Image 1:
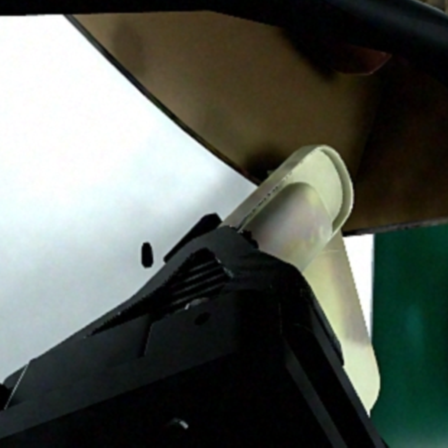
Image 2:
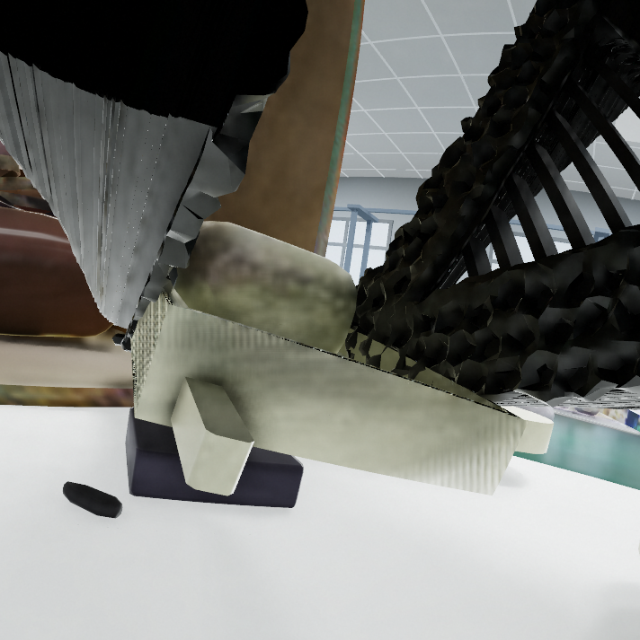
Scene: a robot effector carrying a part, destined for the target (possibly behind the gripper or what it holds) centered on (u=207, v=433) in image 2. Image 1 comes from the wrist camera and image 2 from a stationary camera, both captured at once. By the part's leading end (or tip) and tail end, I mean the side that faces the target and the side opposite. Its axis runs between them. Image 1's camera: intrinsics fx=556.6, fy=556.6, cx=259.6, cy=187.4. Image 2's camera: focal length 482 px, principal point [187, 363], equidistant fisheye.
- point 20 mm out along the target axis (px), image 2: [228, 313]
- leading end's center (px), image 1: [246, 258]
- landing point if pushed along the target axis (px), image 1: [215, 262]
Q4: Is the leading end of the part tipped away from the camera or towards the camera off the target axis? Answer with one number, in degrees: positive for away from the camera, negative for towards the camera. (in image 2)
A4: 6
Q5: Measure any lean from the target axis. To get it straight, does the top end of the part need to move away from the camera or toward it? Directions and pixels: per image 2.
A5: Away
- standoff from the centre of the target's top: 0.0169 m
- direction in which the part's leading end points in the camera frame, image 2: [-0.31, 0.92, 0.23]
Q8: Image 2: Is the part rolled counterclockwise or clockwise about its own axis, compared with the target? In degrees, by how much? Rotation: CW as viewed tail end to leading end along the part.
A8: 1° counterclockwise
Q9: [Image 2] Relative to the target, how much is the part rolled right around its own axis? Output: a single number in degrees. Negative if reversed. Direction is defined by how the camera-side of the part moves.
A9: 1
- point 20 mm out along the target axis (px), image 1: [251, 255]
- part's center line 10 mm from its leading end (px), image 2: [249, 273]
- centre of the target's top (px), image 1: [214, 260]
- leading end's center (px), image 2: [229, 333]
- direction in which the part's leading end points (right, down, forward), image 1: [-0.66, -0.01, 0.75]
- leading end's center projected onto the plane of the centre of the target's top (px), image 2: [211, 434]
